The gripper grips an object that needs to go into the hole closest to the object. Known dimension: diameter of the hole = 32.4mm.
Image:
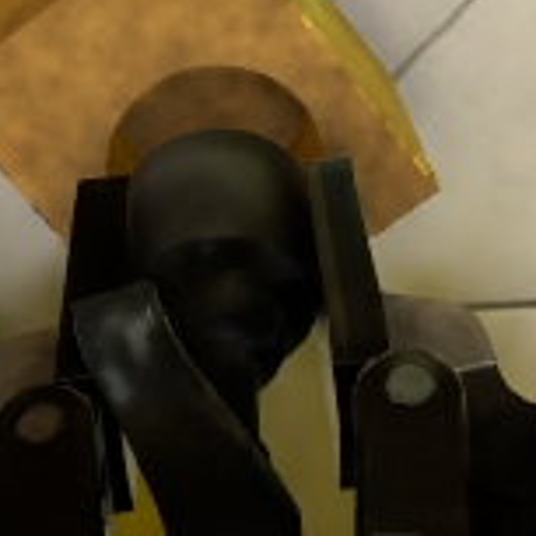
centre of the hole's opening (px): [215, 169]
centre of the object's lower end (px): [216, 200]
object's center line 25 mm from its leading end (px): [224, 336]
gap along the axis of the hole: 5.9 mm
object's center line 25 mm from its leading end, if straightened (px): [221, 289]
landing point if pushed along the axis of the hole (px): [214, 182]

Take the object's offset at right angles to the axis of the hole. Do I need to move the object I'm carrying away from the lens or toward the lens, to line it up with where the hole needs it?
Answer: I need to move it toward the lens.

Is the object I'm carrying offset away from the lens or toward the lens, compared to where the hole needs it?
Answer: It's offset away from the lens.

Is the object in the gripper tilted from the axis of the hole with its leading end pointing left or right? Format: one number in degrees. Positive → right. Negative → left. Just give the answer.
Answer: -0.1

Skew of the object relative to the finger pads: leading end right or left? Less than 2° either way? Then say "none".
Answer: none

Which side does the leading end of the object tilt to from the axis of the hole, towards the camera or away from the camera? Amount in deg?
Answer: 16.2° towards
